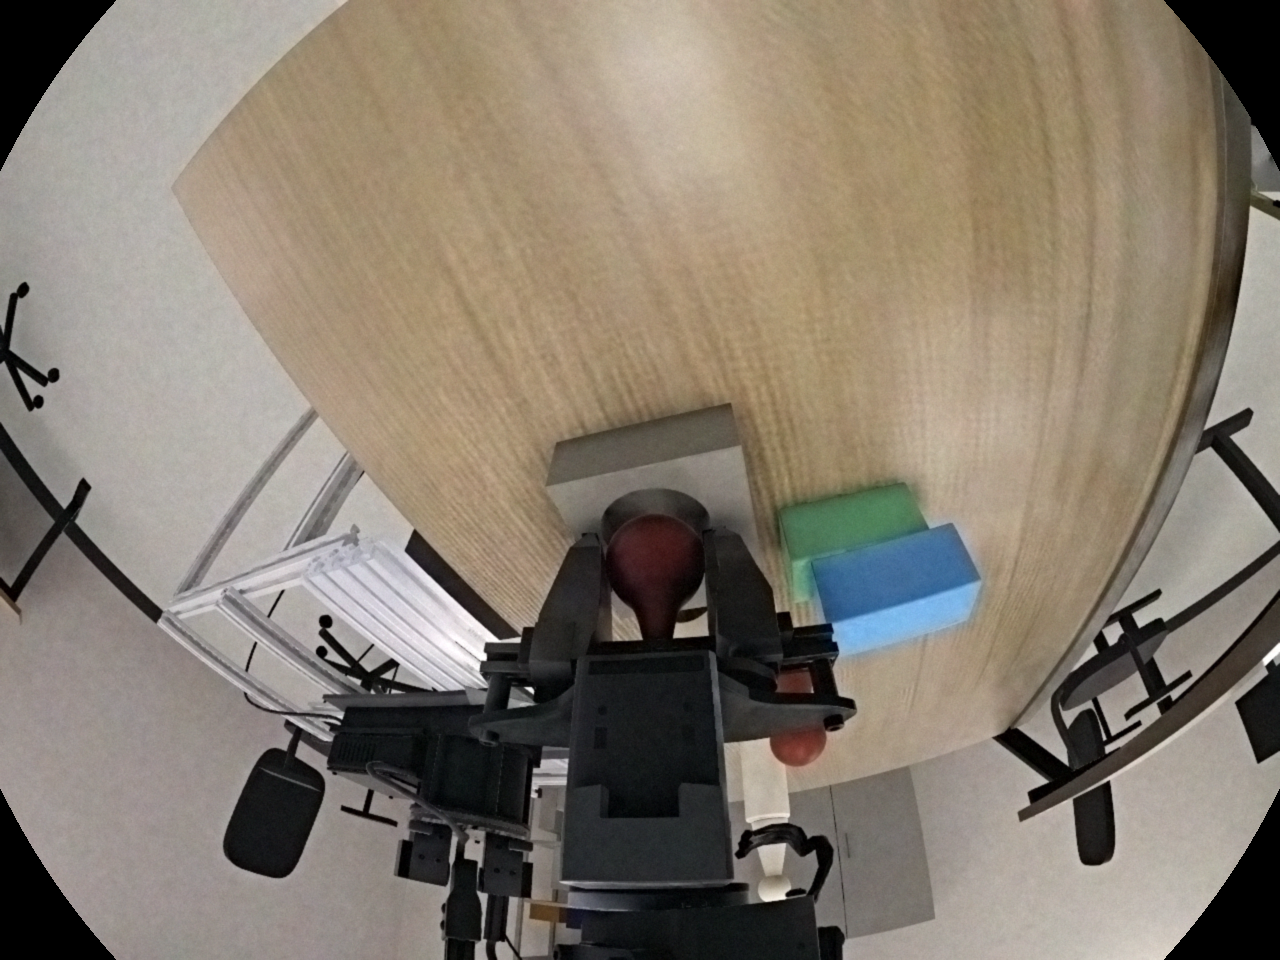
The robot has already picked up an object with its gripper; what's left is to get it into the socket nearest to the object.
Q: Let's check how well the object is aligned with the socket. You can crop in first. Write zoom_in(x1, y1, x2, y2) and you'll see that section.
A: zoom_in(520, 430, 810, 720)
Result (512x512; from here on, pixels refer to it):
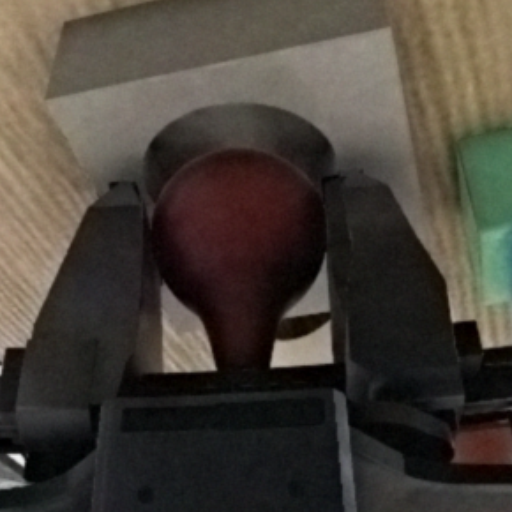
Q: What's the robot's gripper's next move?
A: Swing the object's back end 3 degrees further from the camera, pivoting on its leading end. Then slide it straight in.
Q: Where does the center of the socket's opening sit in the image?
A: (240, 175)
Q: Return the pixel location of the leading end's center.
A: (238, 200)
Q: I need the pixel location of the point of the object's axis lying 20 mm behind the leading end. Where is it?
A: (240, 279)
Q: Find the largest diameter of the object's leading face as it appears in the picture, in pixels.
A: 151 px
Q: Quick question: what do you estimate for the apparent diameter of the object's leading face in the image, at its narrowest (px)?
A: 106 px
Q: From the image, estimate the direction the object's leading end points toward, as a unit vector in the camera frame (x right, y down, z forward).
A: [0.00, -0.61, 0.79]
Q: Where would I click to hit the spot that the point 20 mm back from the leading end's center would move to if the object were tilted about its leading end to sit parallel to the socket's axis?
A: (238, 283)
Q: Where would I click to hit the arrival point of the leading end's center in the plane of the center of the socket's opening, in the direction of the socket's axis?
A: (238, 181)
